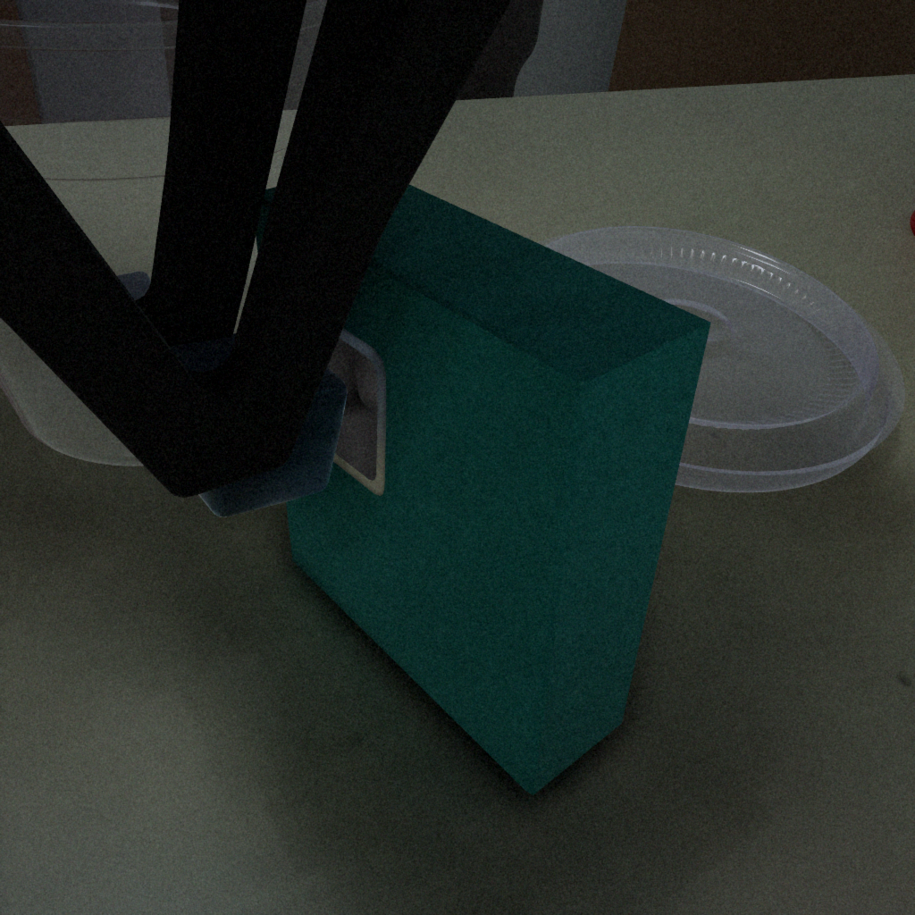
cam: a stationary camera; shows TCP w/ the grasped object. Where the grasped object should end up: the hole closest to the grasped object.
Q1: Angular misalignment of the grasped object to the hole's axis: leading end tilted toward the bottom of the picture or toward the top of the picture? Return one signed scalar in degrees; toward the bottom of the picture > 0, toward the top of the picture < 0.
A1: 8
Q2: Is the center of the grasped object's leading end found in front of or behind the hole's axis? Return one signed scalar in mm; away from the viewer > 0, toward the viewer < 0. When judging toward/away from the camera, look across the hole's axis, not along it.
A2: 0.6
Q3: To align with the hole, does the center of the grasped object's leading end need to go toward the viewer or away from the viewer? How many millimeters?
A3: toward, 0.6 mm
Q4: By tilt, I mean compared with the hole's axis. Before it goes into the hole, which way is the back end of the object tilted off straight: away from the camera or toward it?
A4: The back end is tilted 4° toward the camera.
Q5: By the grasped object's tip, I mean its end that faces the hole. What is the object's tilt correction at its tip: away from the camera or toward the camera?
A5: The tip needs 4° toward the camera.
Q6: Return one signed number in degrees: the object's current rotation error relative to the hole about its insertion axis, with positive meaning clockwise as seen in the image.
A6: 3
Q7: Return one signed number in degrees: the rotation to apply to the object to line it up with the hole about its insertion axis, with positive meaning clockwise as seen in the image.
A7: -3
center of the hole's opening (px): (332, 396)
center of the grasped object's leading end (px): (310, 406)
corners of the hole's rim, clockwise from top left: (285, 301), (376, 362), (380, 490), (297, 423)
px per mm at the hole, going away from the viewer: 3.2
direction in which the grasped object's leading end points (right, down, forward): [0.76, -0.23, 0.61]
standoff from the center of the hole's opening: 3.5 mm
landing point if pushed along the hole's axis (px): (331, 398)
